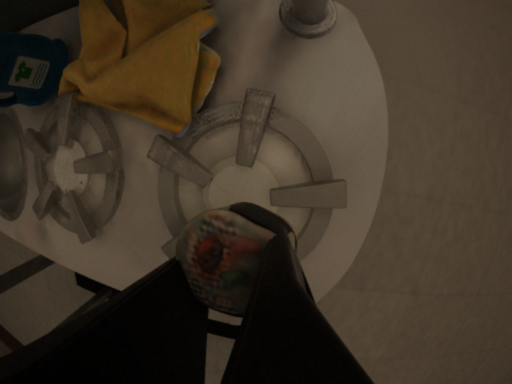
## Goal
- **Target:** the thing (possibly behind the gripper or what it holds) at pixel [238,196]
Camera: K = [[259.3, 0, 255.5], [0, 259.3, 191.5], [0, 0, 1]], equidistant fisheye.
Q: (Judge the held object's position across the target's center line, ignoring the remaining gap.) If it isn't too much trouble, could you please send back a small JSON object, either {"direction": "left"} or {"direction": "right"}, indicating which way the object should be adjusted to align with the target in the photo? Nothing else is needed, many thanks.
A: {"direction": "left"}
